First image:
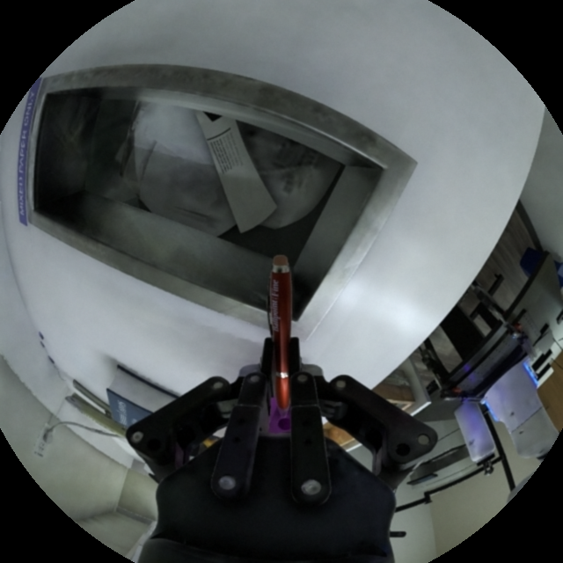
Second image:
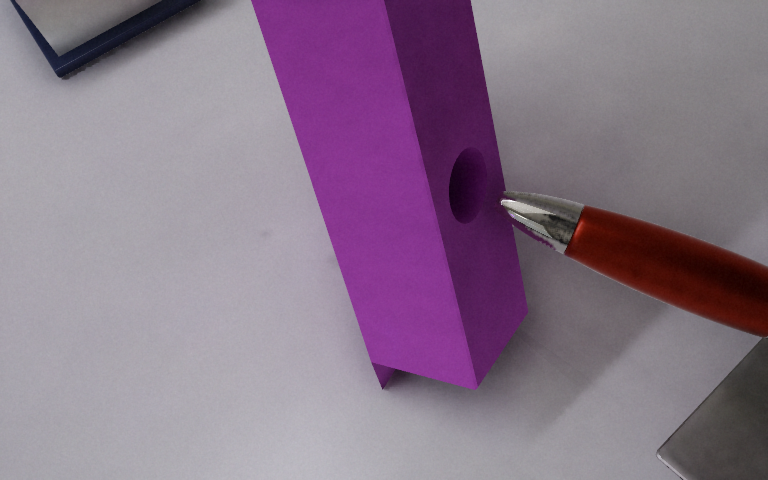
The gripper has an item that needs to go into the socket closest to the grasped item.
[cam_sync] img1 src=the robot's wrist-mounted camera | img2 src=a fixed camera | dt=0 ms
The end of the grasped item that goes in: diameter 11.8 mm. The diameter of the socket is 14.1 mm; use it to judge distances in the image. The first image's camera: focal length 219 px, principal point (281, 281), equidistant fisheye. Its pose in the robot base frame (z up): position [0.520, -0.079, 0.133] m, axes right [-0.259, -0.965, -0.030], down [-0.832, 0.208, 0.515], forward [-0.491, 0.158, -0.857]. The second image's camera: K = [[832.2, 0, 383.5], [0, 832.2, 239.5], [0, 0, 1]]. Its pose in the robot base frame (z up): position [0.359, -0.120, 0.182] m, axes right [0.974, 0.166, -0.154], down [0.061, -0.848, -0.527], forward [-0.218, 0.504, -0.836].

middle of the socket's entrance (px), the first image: (285, 422)
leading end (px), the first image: (283, 415)
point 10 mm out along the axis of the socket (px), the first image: (285, 421)
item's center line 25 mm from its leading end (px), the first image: (283, 397)
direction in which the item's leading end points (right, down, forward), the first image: [0.01, 0.95, 0.32]
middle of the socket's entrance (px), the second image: (468, 185)
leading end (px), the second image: (496, 200)
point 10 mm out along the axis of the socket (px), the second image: (518, 191)
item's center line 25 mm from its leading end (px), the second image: (624, 250)
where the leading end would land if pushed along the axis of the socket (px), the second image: (483, 198)
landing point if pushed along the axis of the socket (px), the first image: (283, 415)
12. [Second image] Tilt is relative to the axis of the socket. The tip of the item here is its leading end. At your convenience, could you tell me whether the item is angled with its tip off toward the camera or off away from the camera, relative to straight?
Toward
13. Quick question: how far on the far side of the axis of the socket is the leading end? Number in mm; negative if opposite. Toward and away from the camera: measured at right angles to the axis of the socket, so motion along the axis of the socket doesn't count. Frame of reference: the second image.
6
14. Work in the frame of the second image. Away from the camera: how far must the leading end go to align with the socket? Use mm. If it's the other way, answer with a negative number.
-6
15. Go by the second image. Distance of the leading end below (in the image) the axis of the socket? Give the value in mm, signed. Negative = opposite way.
2
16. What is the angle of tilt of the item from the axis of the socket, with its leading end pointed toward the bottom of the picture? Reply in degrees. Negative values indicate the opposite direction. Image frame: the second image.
-15
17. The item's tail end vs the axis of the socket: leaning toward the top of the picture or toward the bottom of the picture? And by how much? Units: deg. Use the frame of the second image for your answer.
down, 15°
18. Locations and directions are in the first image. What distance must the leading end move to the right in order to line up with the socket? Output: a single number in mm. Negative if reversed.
2
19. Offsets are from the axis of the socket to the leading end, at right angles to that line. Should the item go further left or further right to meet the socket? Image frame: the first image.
right
